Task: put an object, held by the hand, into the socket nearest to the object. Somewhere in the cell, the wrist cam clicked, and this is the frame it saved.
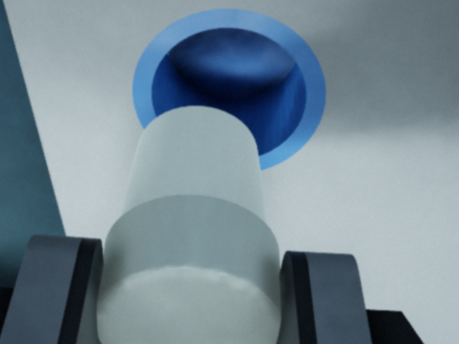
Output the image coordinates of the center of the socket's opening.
[228, 98]
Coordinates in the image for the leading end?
[197, 151]
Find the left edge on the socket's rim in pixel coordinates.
[151, 91]
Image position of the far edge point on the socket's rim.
[221, 160]
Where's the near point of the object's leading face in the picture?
[201, 102]
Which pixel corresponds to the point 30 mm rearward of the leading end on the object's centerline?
[187, 332]
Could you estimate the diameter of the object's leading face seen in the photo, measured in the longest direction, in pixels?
120 px
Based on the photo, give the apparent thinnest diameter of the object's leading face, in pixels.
92 px
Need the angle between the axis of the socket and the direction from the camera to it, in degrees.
32 deg
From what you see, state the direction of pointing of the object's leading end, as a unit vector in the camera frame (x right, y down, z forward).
[0.02, -0.69, 0.72]
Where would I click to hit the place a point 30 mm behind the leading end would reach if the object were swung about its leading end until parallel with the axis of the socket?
[177, 320]
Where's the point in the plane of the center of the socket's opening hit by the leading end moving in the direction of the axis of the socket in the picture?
[202, 113]
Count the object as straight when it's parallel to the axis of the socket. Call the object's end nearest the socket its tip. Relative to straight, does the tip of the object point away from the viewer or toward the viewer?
toward
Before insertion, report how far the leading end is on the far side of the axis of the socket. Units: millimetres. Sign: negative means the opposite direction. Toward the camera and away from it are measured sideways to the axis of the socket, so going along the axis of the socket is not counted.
3.0
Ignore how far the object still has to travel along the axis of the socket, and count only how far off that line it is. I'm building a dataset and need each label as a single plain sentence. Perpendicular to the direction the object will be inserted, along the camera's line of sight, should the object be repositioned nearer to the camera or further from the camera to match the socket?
It should be repositioned nearer to the camera.
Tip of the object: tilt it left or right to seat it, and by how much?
Right by 2°
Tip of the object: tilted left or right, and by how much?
Left by 2°
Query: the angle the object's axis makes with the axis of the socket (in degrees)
4 deg
